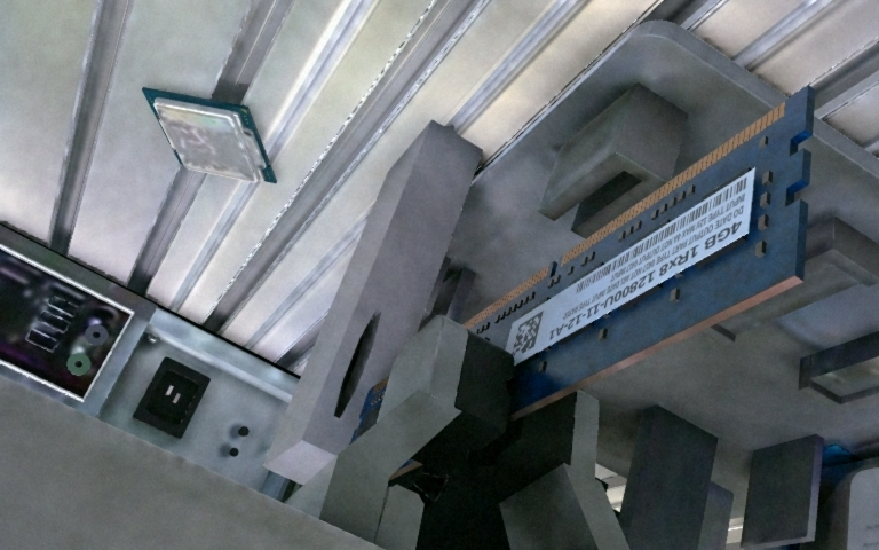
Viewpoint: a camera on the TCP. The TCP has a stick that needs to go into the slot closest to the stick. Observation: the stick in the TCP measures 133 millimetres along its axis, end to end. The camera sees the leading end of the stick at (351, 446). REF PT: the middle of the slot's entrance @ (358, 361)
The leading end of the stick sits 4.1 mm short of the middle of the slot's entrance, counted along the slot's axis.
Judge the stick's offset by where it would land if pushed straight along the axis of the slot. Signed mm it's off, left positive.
2.5 mm

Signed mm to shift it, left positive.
-2.5 mm

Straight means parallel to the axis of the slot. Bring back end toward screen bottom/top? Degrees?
Toward screen bottom, 3°

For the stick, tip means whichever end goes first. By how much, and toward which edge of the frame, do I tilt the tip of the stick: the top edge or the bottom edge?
3° toward the top edge

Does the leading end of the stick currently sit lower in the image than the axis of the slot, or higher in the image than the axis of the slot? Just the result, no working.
Lower

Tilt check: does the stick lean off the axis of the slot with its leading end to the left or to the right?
Left

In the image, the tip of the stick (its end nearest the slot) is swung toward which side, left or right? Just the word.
left
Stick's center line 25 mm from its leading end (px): (398, 418)
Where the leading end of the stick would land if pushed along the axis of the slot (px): (345, 449)
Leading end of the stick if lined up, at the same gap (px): (364, 357)
